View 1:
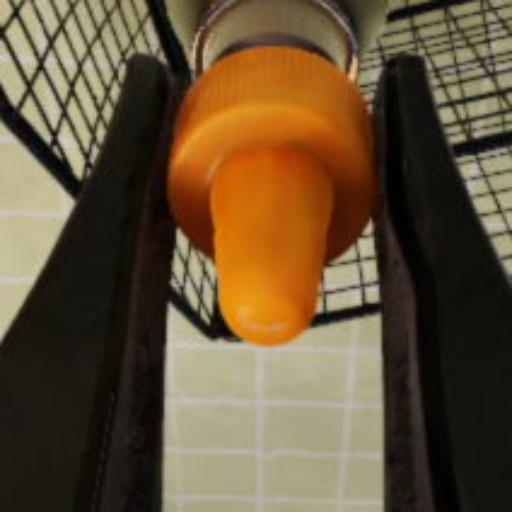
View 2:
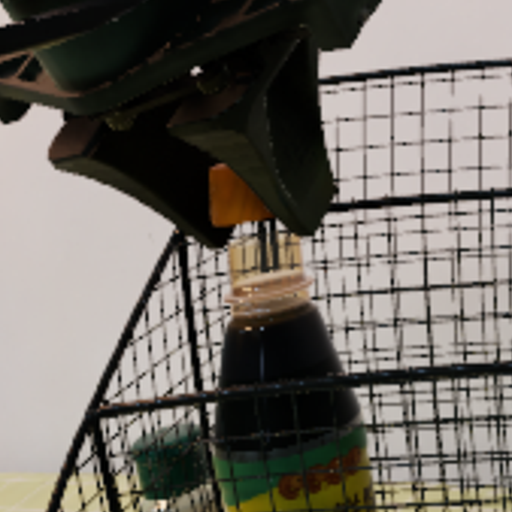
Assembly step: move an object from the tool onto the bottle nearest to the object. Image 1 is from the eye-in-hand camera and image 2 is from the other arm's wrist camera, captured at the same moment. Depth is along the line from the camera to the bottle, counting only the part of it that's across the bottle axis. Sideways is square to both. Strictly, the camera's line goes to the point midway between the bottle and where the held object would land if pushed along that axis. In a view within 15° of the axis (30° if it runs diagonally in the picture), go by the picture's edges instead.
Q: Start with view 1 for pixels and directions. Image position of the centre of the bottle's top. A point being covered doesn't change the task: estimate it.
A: x=274, y=71
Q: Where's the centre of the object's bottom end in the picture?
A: x=273, y=135
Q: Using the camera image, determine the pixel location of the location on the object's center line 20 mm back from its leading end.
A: x=271, y=204
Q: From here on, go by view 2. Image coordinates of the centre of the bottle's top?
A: x=267, y=279
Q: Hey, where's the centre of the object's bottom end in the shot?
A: x=258, y=214
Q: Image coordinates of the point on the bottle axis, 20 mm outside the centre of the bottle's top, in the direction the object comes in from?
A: x=262, y=219
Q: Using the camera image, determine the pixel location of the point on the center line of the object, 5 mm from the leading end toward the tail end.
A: x=256, y=199
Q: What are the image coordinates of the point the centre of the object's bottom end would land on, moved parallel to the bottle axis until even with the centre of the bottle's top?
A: x=264, y=280
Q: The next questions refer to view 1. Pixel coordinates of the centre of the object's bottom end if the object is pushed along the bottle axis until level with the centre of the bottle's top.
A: x=275, y=80
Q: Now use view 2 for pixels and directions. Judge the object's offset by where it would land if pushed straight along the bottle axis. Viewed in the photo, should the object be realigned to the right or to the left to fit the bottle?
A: Right
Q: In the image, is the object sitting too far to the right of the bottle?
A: No
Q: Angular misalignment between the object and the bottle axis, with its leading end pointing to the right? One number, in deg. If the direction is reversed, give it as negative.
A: 0.8
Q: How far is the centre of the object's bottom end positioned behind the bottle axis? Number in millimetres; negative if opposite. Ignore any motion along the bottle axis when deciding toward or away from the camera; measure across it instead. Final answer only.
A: -1.6
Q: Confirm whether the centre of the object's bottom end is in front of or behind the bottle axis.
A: In front
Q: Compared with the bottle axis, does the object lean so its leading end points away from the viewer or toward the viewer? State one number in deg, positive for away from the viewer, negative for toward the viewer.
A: 0.7
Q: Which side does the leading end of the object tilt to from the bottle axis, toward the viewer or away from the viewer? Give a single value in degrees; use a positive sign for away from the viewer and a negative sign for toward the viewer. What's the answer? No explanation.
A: 0.7
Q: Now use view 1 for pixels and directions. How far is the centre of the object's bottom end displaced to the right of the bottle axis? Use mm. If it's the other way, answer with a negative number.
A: 0.2
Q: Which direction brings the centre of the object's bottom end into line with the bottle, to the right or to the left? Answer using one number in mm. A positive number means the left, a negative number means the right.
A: 0.2
